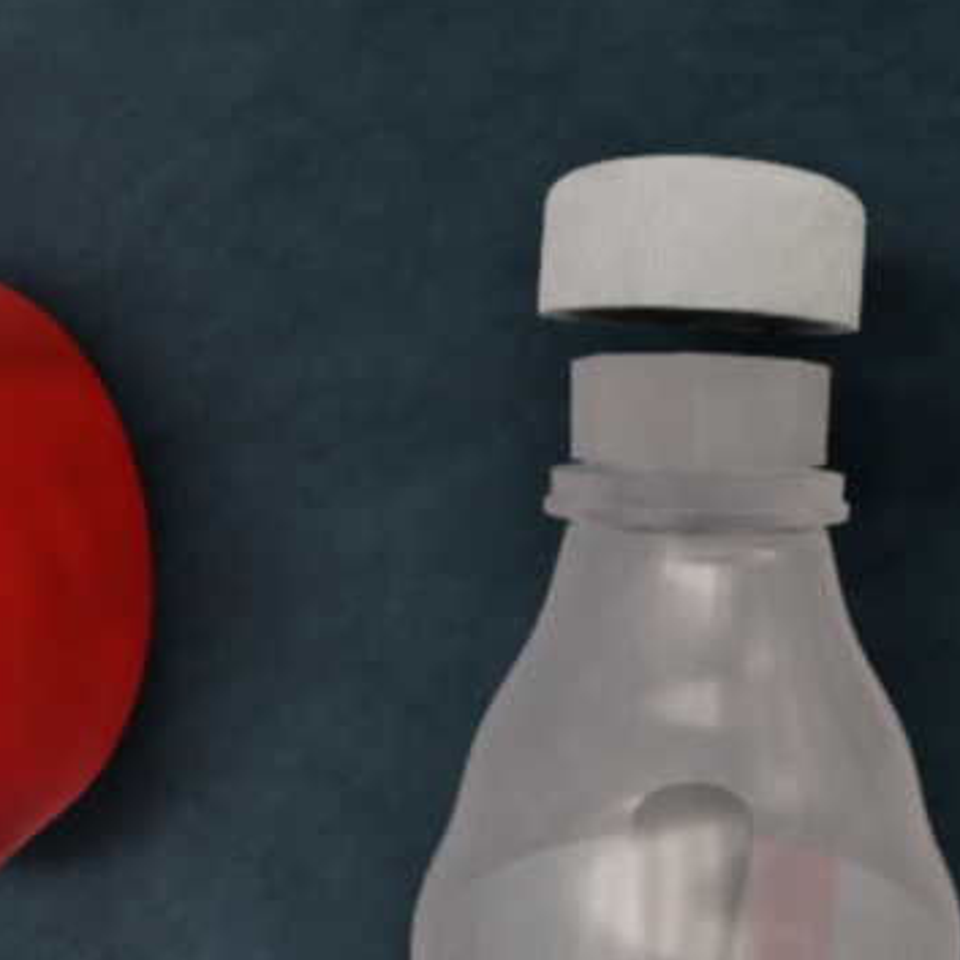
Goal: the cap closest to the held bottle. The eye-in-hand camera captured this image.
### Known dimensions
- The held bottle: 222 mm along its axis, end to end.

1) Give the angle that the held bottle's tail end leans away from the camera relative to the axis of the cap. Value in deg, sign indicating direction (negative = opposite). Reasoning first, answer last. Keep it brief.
Leading end at [701, 359]
50 mm back along its center line: [688, 804]
If it were straight, that would be at [677, 800]
The difference has a component of 4.0 px closer to the camera
At about 3.55 px/mm, that's 4.0 / 3.55 = 1.1 mm
Its tail end leans asin(1.1 / 50) = 1° that way, so its leading end points farther from the camera
Answer: -1

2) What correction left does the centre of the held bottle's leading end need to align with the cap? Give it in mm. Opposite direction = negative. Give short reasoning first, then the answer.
Leading end at [701, 359], cap at [698, 319]
Gap along the axis ≈ 4.2 mm
Pushed straight in, it lands at [703, 320]
Its miss has a component of 5.2 px right
Scale that way ≈ 9.94 px/mm
Offset = 5.2 / 9.94 = 0.5 mm
Answer: +0.5

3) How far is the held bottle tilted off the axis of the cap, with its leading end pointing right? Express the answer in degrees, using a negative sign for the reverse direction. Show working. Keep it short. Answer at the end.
Leading end at [701, 359]
50 mm back along its center line: [688, 804]
If it were straight, that would be at [677, 800]
The difference has a component of 10.5 px right
At about 8.57 px/mm, that's 10.5 / 8.57 = 1.2 mm
Its tail end leans asin(1.2 / 50) = 1° that way, so its leading end points left
Answer: -1

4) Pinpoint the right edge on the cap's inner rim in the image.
[837, 329]

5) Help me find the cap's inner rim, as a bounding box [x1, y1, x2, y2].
[558, 307, 837, 331]

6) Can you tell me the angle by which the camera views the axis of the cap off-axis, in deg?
86 degrees
